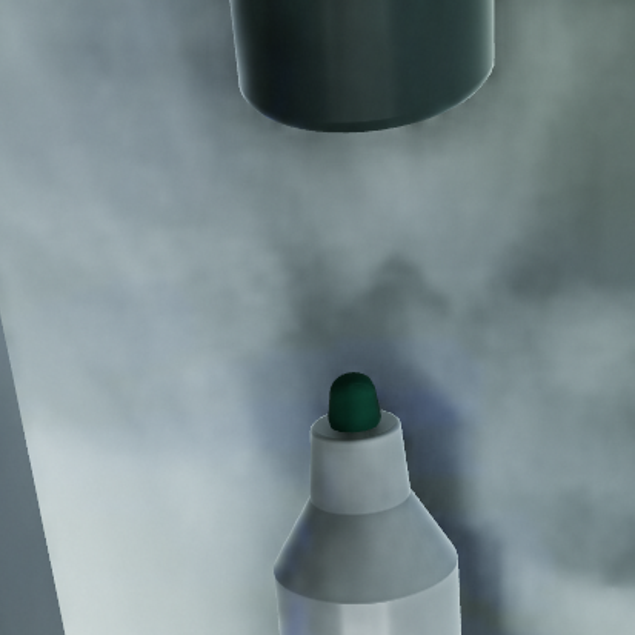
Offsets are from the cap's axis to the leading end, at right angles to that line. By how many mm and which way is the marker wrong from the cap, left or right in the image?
2.4 mm left
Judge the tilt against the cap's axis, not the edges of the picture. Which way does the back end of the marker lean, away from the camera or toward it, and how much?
Toward the camera, 14 degrees.
